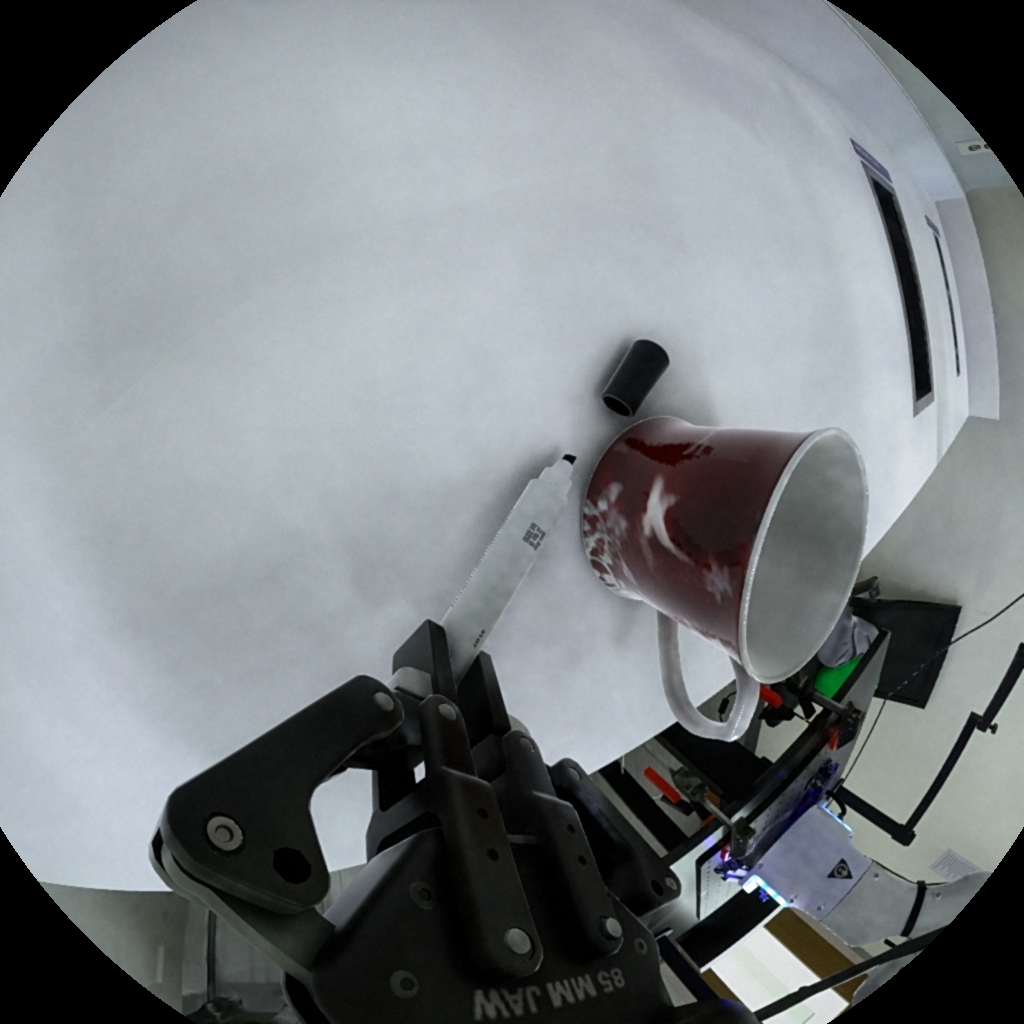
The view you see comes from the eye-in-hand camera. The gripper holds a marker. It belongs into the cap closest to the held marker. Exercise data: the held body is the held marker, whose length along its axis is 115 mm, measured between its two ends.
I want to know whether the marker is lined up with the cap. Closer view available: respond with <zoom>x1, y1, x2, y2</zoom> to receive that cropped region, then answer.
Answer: <zoom>480, 340, 690, 550</zoom>
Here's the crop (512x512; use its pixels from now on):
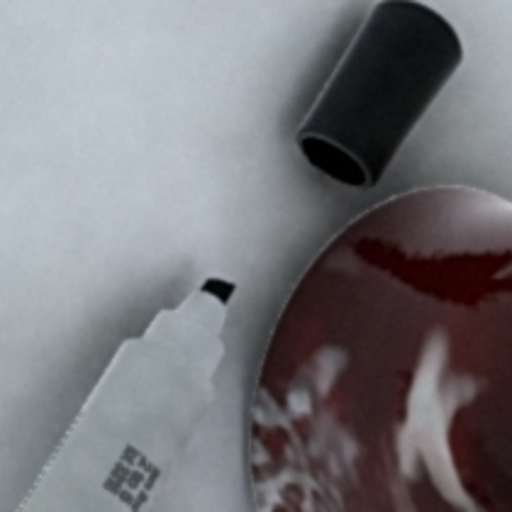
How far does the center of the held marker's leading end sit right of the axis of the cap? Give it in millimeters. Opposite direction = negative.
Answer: -3.7
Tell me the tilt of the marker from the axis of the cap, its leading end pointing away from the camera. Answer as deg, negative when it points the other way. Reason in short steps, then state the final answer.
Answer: If it were straight, the marker would be seen about 76° from end-on
It's seen about 61° from end-on
Its back end leans 76 - 61 = 15° towards the camera, so its leading end points away from the camera
=> 15
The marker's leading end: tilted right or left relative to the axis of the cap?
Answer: left
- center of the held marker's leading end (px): (226, 279)
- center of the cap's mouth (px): (334, 160)
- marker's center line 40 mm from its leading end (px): (105, 481)
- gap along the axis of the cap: 30.1 mm
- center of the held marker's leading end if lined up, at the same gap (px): (241, 297)
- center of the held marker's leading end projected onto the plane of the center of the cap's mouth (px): (322, 140)
